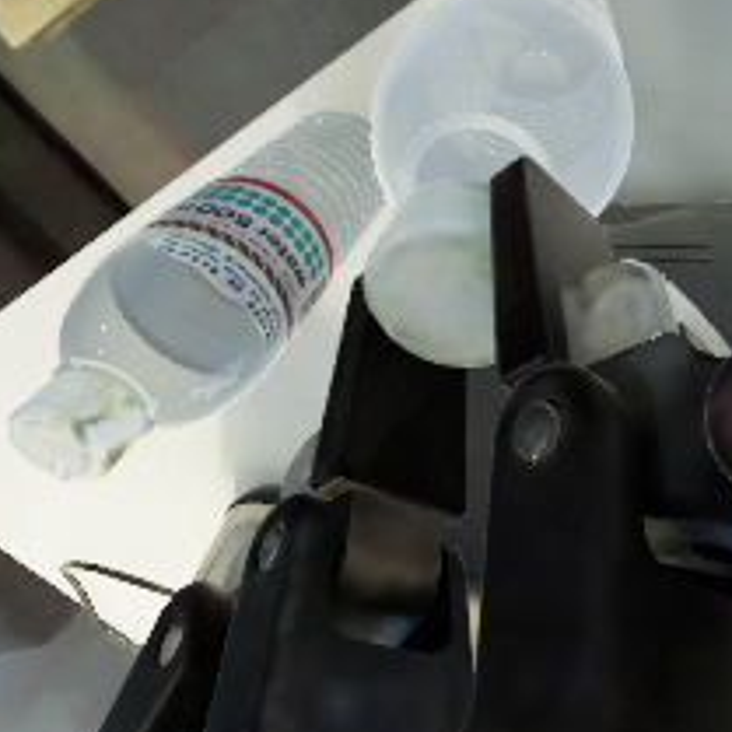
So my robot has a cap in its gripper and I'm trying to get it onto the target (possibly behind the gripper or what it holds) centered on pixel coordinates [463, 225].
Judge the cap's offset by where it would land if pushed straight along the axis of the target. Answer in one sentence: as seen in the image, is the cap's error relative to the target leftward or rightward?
Its error is rightward.
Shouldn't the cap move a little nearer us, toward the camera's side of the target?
Yes
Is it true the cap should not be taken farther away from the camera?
Yes
